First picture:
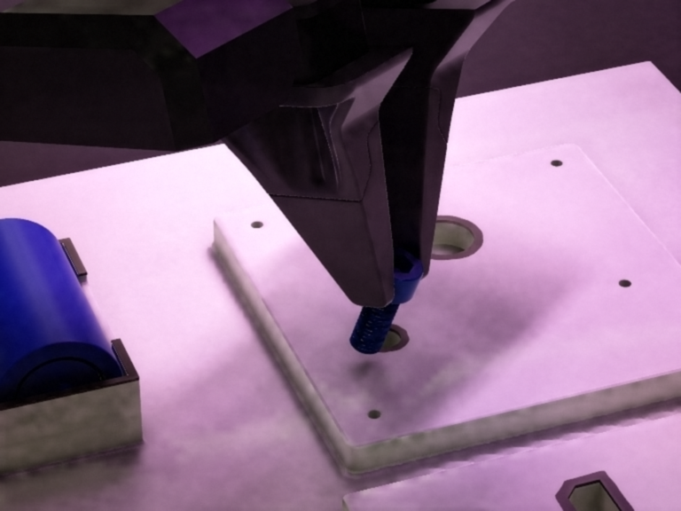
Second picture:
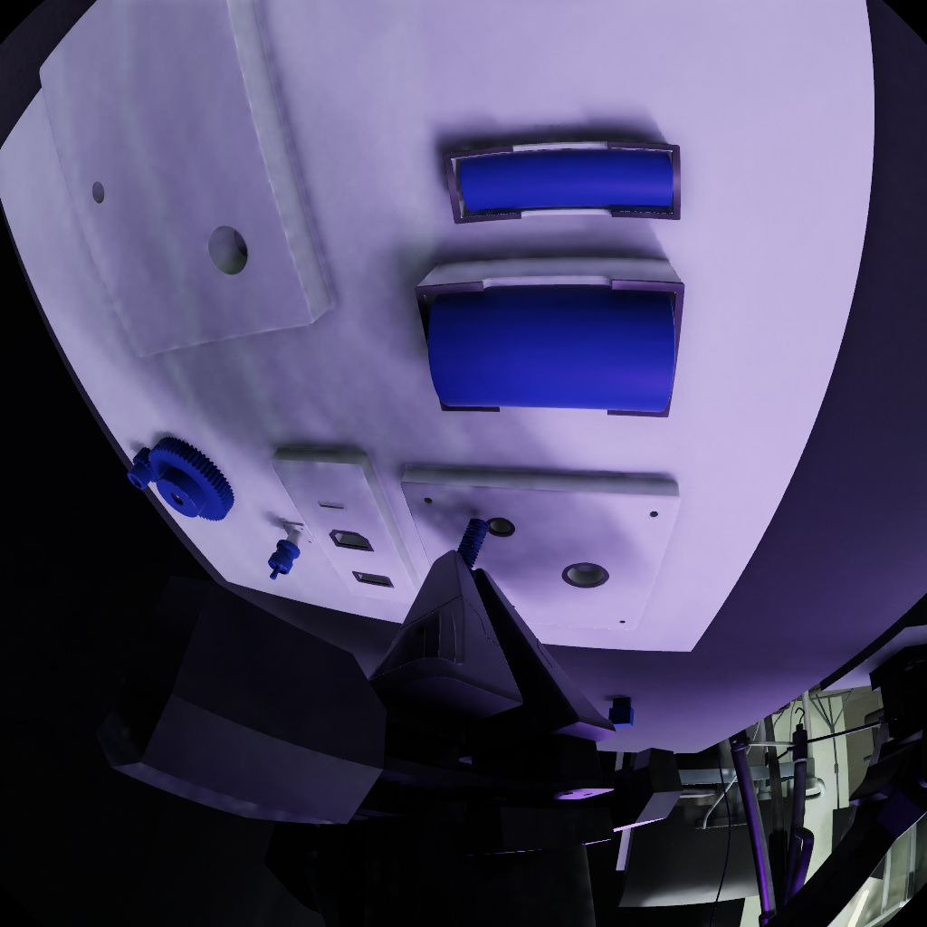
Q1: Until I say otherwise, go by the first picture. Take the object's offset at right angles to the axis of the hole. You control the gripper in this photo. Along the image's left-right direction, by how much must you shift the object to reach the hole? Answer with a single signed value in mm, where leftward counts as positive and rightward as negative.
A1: -4.8 mm
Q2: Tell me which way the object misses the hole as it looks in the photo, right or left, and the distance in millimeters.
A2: Left, 4.8 millimeters
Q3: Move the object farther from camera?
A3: Yes
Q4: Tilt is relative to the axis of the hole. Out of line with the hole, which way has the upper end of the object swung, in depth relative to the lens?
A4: Toward the lens
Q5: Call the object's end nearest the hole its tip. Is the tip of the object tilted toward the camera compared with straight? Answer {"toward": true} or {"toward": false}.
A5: {"toward": false}
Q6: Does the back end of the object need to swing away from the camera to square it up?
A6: Yes
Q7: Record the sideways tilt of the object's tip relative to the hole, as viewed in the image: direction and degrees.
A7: Left, 17°
